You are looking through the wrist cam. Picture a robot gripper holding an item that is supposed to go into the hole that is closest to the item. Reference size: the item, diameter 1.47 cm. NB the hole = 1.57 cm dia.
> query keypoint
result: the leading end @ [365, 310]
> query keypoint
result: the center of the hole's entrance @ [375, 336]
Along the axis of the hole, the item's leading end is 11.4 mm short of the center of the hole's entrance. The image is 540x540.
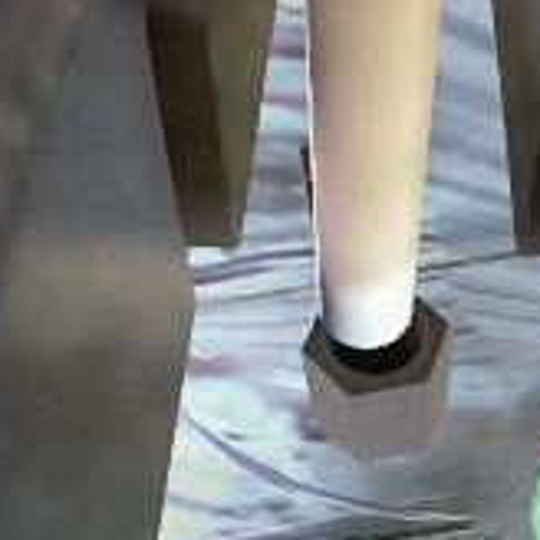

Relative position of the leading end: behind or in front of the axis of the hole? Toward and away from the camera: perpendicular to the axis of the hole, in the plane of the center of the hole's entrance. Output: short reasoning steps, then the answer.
Leading end at [365, 310], hole at [375, 336]
Gap along the axis ≈ 11.4 mm
Pushed straight in, it lands at [369, 347]
Its miss has a component of 9.9 px toward the viewer
Scale that way ≈ 4.79 px/mm
Offset = 9.9 / 4.79 = 2.1 mm
Answer: in front
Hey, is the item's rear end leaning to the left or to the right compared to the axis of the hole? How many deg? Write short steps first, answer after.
Leading end at [365, 310]
50 mm back along its center line: [370, 115]
If it were straight, that would be at [344, 86]
The difference has a component of 22.8 px to the right
At about 8.01 px/mm, that's 22.8 / 8.01 = 2.8 mm
Its rear end leans asin(2.8 / 50) = 3° that way, so its leading end points to the left
Answer: right, 3 degrees
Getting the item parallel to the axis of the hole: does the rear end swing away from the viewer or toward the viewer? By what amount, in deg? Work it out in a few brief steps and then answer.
Leading end at [365, 310]
50 mm back along its center line: [370, 115]
If it were straight, that would be at [344, 86]
The difference has a component of 29.5 px toward the viewer
At about 5.45 px/mm, that's 29.5 / 5.45 = 5.4 mm
Its rear end leans asin(5.4 / 50) = 6° that way, so its leading end points away from the viewer
Answer: away, 6 degrees
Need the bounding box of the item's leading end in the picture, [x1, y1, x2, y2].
[318, 271, 412, 350]
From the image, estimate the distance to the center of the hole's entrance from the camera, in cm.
17.8 cm
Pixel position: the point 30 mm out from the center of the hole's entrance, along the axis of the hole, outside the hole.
[365, 228]
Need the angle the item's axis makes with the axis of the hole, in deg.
7 degrees
